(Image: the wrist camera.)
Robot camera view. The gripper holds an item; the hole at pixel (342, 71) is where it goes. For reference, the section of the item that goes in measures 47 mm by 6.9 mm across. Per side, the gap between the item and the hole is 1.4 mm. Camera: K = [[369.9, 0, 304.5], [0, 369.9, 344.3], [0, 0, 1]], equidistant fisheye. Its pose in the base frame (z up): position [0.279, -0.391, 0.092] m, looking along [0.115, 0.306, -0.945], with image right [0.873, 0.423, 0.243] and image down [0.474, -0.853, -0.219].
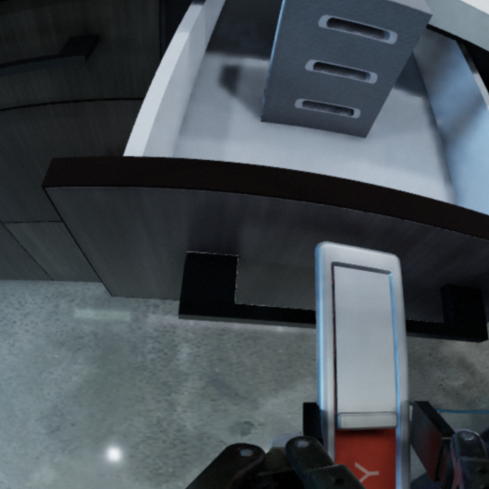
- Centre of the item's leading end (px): (359, 247)
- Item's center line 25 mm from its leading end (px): (361, 294)
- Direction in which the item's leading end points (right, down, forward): [0.00, -0.98, 0.20]
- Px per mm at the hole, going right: 1.2
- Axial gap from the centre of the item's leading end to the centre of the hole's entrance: 187 mm
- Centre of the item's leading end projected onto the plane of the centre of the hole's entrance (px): (340, 48)
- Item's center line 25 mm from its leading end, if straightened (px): (361, 293)
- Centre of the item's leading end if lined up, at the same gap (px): (359, 267)

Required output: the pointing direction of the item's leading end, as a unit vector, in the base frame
[-0.45, 0.89, 0.02]

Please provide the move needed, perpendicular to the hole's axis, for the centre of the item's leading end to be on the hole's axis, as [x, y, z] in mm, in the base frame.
[8.2, 4.0, -22.1]

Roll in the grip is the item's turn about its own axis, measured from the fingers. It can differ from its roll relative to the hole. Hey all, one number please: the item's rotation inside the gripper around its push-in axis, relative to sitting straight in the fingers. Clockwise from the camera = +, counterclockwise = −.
17°

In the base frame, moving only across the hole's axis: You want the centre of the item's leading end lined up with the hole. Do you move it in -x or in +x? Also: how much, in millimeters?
+x, 8 mm

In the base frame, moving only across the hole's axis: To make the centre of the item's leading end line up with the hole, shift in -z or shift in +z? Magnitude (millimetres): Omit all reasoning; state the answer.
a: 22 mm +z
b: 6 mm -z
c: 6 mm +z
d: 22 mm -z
d

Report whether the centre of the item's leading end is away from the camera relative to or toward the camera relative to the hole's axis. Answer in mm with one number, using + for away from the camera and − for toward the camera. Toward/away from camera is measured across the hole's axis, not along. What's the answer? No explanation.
-24

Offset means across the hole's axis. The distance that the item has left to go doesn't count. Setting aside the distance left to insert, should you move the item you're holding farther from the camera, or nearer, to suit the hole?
Farther

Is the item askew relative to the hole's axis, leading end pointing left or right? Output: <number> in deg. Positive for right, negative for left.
0

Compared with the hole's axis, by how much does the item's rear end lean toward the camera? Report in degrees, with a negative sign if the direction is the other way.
-2

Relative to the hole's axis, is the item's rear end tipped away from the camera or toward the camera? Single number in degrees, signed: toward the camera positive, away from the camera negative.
-2

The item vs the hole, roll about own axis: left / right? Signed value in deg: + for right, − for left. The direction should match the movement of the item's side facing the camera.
7

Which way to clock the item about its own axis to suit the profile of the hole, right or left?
Left
